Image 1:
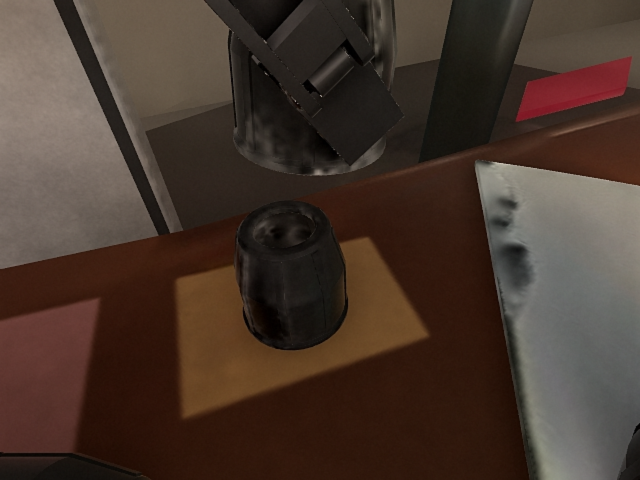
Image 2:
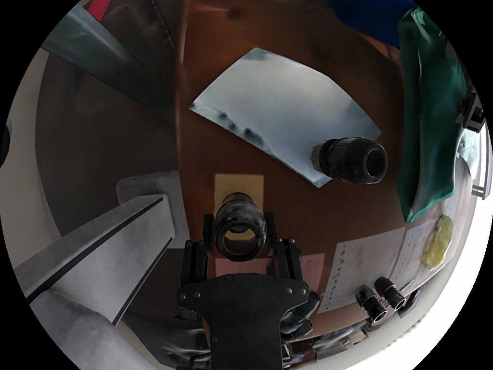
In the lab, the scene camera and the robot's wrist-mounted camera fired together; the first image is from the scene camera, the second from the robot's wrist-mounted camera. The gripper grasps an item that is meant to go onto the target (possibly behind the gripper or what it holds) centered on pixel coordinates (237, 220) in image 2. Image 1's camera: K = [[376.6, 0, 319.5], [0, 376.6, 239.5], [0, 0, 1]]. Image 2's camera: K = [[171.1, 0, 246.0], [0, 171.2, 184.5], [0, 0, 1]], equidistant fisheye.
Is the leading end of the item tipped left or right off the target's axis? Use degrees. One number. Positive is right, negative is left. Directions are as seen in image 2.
0
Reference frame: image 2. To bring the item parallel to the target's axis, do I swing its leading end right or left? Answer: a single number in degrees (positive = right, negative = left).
0
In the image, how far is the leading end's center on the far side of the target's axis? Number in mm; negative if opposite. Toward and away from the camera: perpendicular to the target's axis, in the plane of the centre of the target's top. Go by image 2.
-12
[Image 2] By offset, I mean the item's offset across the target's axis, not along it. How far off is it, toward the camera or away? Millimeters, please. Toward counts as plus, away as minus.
+12 mm
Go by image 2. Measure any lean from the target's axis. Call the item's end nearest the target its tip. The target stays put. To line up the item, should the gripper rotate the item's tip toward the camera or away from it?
Rotate the tip 6° toward the camera.
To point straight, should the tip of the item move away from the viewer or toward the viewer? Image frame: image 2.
toward
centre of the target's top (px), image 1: (283, 225)
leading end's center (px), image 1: (310, 138)
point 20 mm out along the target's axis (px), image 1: (276, 178)
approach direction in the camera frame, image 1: [0.06, 0.75, 0.65]
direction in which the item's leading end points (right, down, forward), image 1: [-0.05, 0.77, 0.63]
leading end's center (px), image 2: (239, 222)
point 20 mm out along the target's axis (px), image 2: (237, 228)
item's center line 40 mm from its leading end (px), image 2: (240, 238)
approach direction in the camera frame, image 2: [-0.04, -0.19, 0.98]
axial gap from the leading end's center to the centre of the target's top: 33 mm
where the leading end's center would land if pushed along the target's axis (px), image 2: (239, 211)
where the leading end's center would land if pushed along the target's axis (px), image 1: (316, 221)
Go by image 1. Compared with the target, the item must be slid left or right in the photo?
Left
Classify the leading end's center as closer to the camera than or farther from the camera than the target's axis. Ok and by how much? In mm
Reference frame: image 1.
0 mm
